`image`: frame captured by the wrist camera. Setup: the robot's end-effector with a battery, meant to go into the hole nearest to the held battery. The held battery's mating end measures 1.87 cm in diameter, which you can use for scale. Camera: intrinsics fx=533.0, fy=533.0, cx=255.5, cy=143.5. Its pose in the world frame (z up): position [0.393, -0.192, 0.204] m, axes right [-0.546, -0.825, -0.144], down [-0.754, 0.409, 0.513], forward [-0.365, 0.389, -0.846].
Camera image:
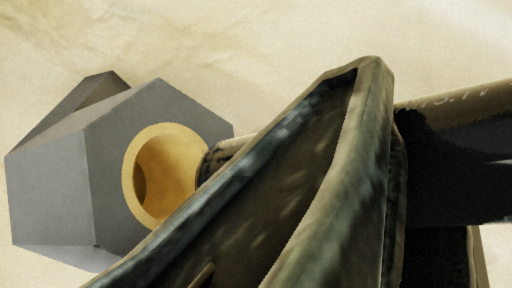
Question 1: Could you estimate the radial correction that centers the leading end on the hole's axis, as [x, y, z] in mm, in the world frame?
[4.0, 0.0, 0.0]
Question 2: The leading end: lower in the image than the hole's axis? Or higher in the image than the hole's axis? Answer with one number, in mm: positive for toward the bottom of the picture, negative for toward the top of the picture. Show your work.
Leading end at (227, 185), hole at (172, 177)
Gap along the axis ≈ 15.7 mm
Pushed straight in, it lands at (183, 190)
Its miss has a component of 14.2 px toward the bottom of the picture
Scale that way ≈ 4.46 px/mm
Offset = 14.2 / 4.46 = 3.2 mm
Answer: 3.2
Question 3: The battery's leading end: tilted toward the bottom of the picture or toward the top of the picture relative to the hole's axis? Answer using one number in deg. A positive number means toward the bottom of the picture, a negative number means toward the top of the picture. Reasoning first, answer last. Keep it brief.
Leading end at (227, 185)
50 mm back along its center line: (458, 160)
If it were straight, that would be at (460, 157)
The difference has a component of 3.2 px toward the bottom of the picture
At about 7.41 px/mm, that's 3.2 / 7.41 = 0.4 mm
Its back end leans asin(0.4 / 50) = 0° that way
Answer: 0
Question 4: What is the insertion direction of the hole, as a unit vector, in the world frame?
[0.00, 0.89, -0.45]
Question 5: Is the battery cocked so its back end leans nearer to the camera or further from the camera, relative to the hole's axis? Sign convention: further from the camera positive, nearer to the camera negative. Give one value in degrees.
-1
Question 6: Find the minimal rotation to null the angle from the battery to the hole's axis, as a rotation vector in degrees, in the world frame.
[1, 0, 0]
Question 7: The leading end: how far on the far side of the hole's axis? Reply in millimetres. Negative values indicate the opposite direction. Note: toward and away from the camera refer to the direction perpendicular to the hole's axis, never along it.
2.4
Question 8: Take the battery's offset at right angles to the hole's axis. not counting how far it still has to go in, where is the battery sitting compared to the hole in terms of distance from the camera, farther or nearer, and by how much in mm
farther, 2.4 mm
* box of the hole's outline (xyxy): [132, 133, 208, 222]
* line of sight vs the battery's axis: 39°
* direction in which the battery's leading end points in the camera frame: [-0.66, 0.12, 0.74]
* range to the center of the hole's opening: 12.1 cm
